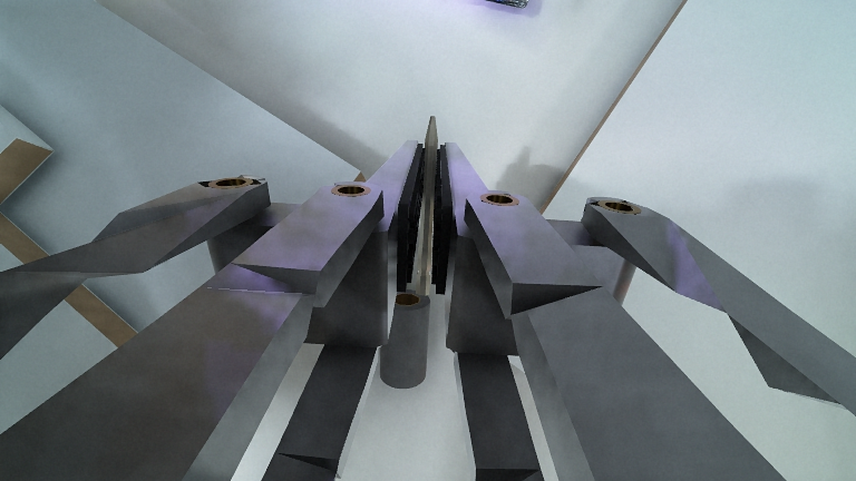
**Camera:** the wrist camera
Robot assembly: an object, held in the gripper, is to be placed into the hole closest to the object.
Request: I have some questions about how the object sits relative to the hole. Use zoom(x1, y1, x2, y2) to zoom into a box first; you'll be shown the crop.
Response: zoom(360, 210, 490, 340)
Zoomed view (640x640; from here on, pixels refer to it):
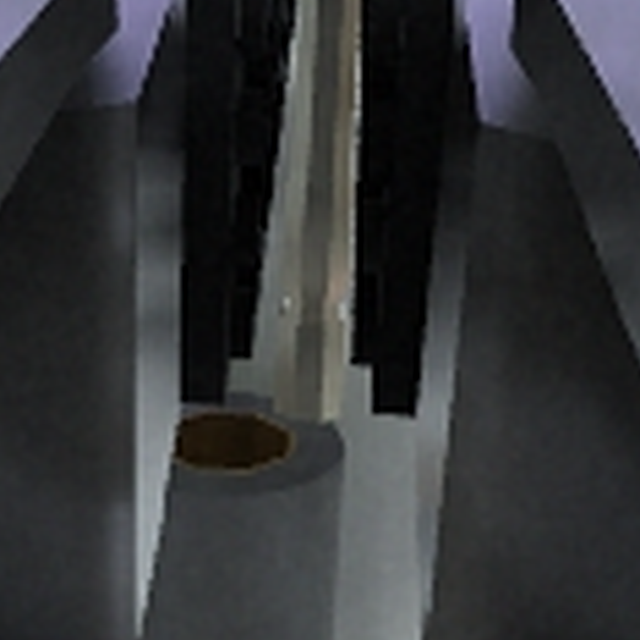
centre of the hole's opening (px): (225, 440)
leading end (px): (307, 409)
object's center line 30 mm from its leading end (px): (326, 70)
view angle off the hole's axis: 65°
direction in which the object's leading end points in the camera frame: [-0.06, 0.98, 0.18]
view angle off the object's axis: 70°
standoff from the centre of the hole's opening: 4.5 mm
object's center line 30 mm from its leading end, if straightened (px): (325, 75)
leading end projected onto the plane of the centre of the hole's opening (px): (304, 457)
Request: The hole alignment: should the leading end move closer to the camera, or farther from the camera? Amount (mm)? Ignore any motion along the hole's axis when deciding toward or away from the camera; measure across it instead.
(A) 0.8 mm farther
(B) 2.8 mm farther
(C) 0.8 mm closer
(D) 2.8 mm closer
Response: B
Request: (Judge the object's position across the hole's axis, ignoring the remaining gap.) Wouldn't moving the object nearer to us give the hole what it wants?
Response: No
